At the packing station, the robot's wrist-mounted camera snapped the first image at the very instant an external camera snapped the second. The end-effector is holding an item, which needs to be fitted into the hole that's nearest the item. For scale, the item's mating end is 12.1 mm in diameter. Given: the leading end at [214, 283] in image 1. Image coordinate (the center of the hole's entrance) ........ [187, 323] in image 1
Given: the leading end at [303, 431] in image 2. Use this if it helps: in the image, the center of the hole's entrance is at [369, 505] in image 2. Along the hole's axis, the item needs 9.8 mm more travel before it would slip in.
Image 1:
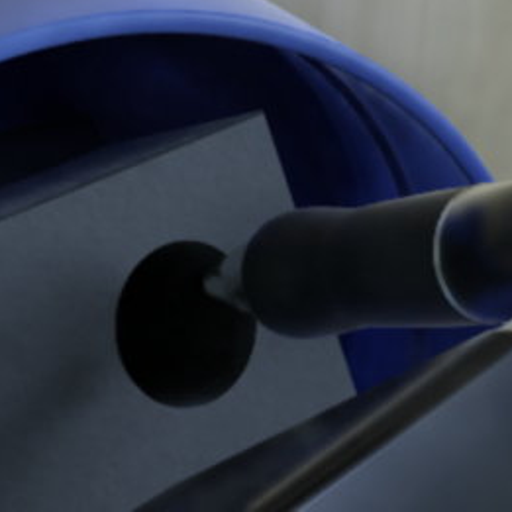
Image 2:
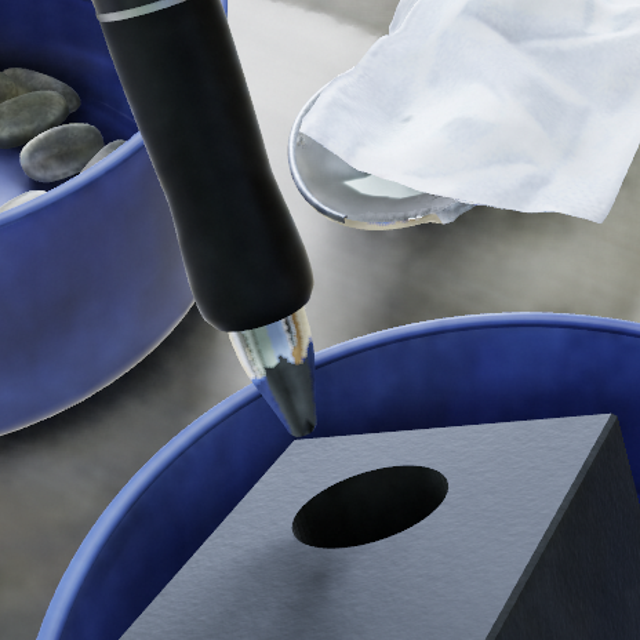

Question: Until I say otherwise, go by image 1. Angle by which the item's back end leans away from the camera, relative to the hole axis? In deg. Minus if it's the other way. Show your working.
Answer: If it were straight, the item would be seen about 31° from end-on
It's seen about 30° from end-on
Its back end leans 31 - 30 = 1° nearer to the camera, so its leading end points further from the camera
So: -1
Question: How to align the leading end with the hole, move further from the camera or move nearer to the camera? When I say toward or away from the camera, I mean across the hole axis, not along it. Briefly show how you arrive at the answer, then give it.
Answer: Image 1: leading end at [214, 283], hole at [187, 323]
Image 2: leading end at [303, 431], hole at [369, 505]
Let g be the gap along the axis, d the offset away from image 1's camera, and s the offset downward in image 1
s ≈ -3.8 mm
In image 1 it looks 2.9 mm out along the axis: 0.5 g + 0.87 d + 0.01 s = 2.9
In image 2 it looks 9.4 mm out along the axis: 0.91 g + 0.28 d - 0.32 s = 9.4
Solving: g = 9.7 mm, d = -2.2 mm
So: Further
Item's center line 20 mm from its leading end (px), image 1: [320, 271]
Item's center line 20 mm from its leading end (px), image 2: [243, 255]
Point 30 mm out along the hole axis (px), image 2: [287, 242]
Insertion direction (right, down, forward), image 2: [0.25, 0.91, 0.34]
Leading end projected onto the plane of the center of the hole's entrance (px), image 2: [330, 512]
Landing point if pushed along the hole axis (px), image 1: [166, 288]
